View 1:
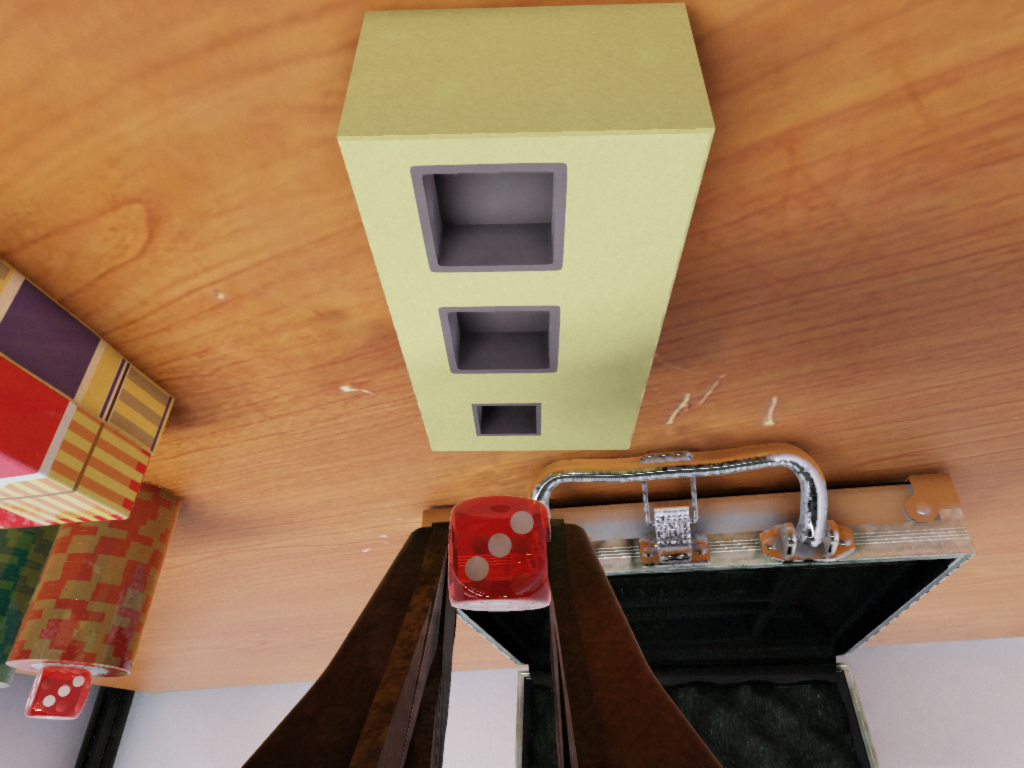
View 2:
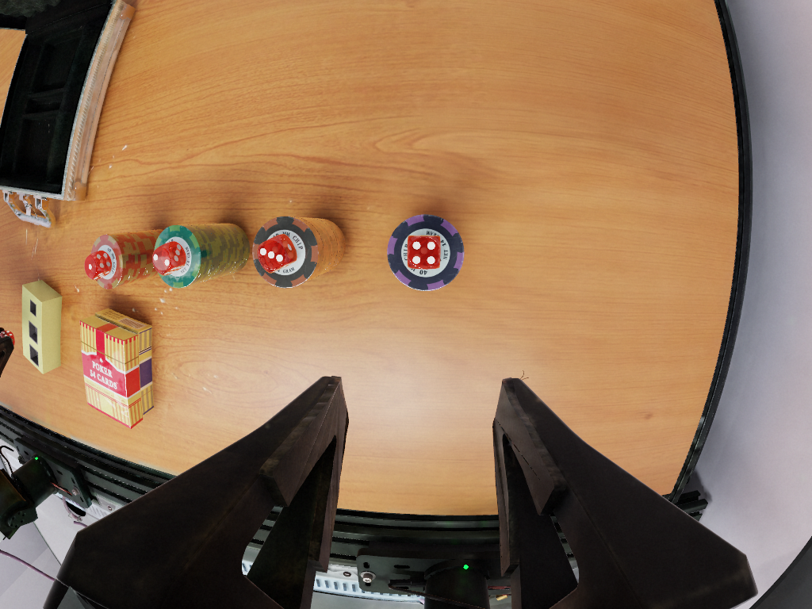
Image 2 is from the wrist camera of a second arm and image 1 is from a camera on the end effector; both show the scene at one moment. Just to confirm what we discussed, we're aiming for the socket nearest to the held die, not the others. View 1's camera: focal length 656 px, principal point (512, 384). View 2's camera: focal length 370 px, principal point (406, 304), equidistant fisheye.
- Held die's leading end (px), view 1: (500, 507)
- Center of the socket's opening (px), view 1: (501, 342)
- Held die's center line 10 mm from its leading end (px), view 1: (500, 568)
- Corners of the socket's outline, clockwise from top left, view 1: (446, 312), (552, 310), (550, 368), (457, 369)
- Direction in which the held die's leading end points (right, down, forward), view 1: [-0.01, -0.90, 0.43]
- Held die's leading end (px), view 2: (12, 338)
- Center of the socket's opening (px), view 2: (33, 332)
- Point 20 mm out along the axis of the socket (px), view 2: (20, 337)
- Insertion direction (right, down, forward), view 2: [0.06, -0.21, 0.98]
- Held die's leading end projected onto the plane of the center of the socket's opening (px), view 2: (33, 331)
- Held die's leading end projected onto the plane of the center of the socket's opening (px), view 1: (503, 347)
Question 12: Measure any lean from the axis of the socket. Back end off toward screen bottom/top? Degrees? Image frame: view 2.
Toward screen top, 6°
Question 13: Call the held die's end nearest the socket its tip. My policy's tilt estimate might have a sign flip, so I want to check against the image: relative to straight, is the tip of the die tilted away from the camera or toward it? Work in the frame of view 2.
The tip is tilted away from the camera.
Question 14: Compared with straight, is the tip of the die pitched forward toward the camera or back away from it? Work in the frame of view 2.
The tip is pitched back away from the camera.
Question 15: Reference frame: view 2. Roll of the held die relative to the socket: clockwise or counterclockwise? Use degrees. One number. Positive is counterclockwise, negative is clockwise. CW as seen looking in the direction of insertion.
-2
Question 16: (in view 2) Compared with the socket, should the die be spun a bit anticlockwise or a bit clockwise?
anticlockwise
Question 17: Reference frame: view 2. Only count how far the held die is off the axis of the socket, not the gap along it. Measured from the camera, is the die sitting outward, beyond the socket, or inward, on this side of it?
Inward
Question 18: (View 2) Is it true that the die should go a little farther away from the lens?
Yes
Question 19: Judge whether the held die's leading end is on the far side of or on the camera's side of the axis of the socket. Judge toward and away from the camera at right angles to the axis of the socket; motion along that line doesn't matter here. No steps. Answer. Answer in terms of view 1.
Far side
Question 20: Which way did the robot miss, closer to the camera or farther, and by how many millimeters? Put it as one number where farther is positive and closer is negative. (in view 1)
+2 mm
